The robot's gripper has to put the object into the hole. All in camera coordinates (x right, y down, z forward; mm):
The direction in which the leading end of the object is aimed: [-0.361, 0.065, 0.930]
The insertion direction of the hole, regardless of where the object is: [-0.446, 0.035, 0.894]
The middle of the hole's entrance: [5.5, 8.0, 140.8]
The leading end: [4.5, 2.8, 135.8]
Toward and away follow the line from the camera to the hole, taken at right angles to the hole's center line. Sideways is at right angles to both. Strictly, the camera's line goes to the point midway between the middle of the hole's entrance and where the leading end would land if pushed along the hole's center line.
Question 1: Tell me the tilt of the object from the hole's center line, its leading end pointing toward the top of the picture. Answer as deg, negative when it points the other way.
-2
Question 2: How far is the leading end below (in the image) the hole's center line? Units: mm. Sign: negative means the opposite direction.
-5.0
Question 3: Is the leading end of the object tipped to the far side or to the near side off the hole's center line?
Far side
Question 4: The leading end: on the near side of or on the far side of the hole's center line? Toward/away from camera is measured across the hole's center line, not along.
Near side
